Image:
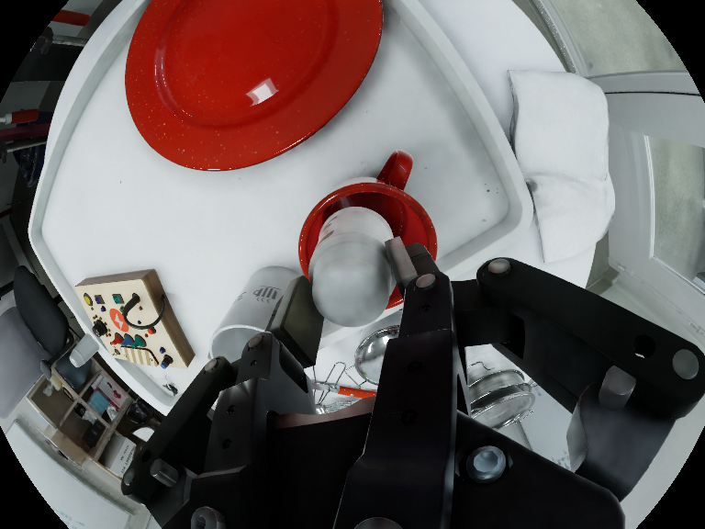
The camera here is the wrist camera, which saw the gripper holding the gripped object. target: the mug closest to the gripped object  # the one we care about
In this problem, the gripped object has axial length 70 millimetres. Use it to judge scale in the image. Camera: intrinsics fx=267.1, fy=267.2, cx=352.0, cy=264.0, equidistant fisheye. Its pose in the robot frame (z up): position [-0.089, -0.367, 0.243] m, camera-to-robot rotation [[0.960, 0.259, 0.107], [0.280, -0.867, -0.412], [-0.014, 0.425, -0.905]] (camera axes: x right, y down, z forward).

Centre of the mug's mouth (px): x=368, y=255
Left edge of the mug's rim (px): x=305, y=258
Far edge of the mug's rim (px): x=370, y=308
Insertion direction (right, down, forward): [0.01, -0.43, 0.90]
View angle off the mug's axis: 23°
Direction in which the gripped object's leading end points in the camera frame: [0.04, -0.37, 0.93]
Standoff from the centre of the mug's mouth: 5 mm
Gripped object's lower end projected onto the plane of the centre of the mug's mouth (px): x=356, y=240
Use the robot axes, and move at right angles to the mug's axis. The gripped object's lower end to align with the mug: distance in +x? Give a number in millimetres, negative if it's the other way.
11
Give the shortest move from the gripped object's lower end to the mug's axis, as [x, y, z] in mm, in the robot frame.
[10.5, -7.5, 0.0]
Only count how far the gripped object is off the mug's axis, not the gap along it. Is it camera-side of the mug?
Yes.
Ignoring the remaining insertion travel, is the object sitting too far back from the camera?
No.
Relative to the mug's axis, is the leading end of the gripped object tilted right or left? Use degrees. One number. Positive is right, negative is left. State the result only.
2
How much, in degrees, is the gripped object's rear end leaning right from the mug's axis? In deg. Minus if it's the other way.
-2
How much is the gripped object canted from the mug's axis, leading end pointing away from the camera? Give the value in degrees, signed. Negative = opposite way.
4
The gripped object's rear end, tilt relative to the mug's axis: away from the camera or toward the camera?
Toward
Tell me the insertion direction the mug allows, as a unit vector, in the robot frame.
[0.00, 0.00, -1.00]
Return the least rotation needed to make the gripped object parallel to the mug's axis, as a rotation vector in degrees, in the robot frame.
[3, 3, 0]
